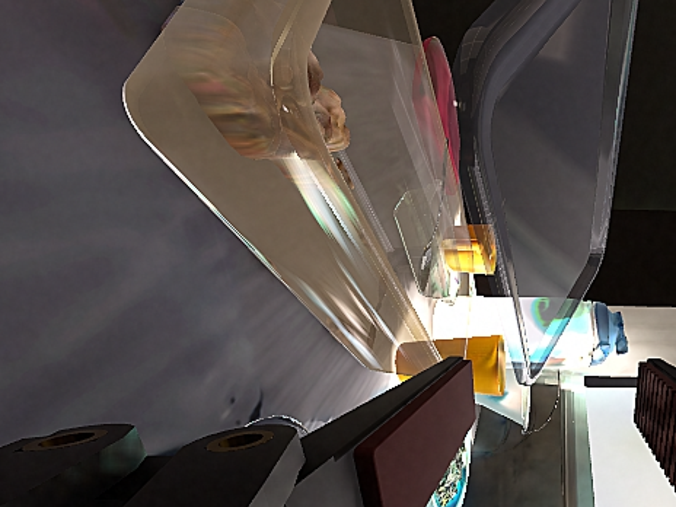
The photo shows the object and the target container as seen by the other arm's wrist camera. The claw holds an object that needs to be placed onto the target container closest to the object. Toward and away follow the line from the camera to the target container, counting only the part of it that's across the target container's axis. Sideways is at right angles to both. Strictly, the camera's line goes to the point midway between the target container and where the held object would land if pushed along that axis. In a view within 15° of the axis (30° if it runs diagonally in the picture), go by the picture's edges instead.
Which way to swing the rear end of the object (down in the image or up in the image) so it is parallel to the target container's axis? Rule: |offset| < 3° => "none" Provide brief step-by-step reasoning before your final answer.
Leading end at (559, 218)
10 mm back along its center line: (571, 222)
If it were straight, that would be at (573, 218)
The difference has a component of 4.4 px down in the image
At about 1.63 px/mm, that's 4.4 / 1.63 = 2.7 mm
Its rear end leans asin(2.7 / 10) = 16° that way, so its leading end points up in the image
Answer: up
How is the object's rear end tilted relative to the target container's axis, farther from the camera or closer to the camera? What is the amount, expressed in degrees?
21° closer
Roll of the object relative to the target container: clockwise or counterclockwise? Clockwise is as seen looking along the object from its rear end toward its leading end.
counterclockwise
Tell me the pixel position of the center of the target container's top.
(432, 220)
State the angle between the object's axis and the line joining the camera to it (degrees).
70
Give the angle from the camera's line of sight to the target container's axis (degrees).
74
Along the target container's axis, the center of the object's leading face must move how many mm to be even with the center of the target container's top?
94.2 mm
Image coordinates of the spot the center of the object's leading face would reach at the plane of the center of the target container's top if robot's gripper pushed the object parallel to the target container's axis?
(424, 214)
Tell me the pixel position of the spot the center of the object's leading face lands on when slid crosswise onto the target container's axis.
(558, 223)
